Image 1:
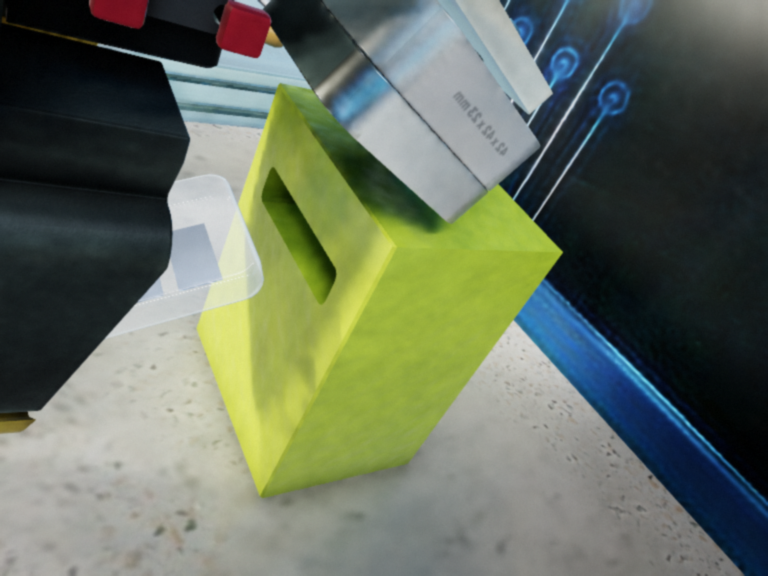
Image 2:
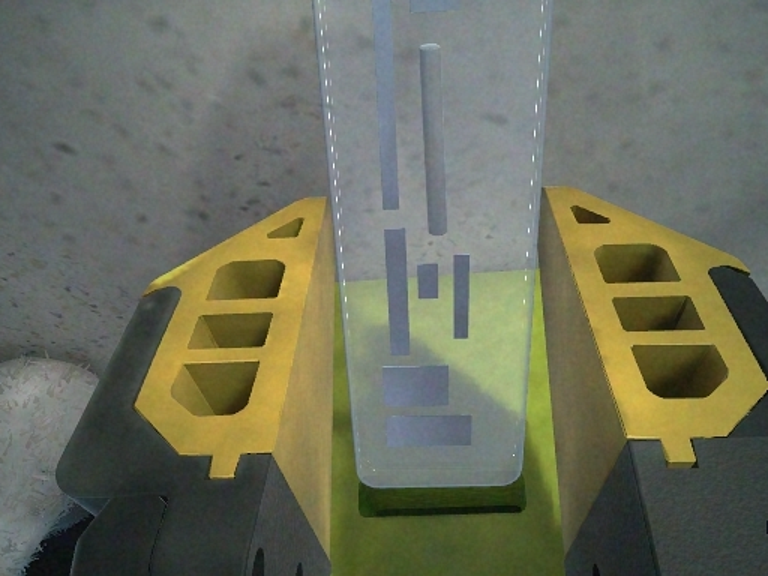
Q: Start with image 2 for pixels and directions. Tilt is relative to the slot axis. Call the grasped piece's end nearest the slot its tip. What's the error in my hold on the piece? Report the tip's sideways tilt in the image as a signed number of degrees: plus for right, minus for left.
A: -8°

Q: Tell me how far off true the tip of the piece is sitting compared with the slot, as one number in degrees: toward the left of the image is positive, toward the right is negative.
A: 8°

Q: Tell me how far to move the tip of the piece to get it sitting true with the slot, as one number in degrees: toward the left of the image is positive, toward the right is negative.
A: -8°

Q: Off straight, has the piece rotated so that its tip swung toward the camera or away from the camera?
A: Toward the camera

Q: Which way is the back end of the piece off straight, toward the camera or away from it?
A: Away from the camera, by 24°.
